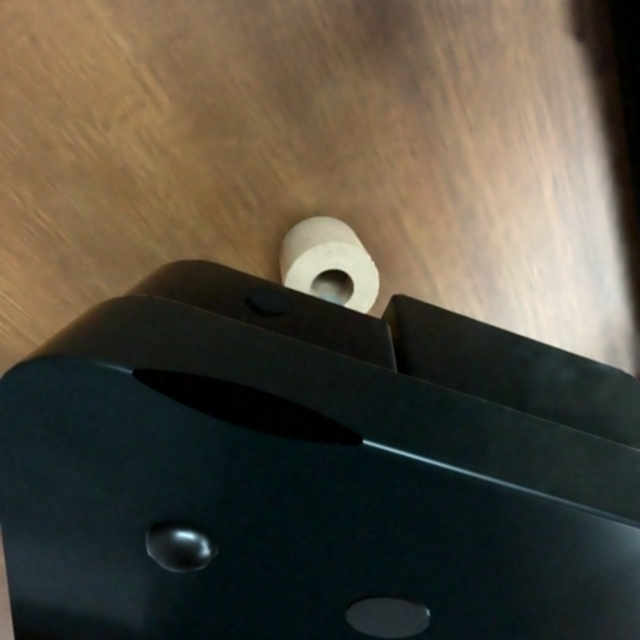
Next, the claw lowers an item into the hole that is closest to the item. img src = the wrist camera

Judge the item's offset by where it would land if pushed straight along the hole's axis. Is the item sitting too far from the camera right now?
Yes
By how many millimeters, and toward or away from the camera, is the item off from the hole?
6.2 mm away from the camera.
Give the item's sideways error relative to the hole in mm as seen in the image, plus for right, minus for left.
-4.4 mm
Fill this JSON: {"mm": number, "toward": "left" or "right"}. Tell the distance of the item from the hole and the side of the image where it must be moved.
{"mm": 4.4, "toward": "right"}
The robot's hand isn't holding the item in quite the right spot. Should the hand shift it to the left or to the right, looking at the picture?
It should shift it to the right.
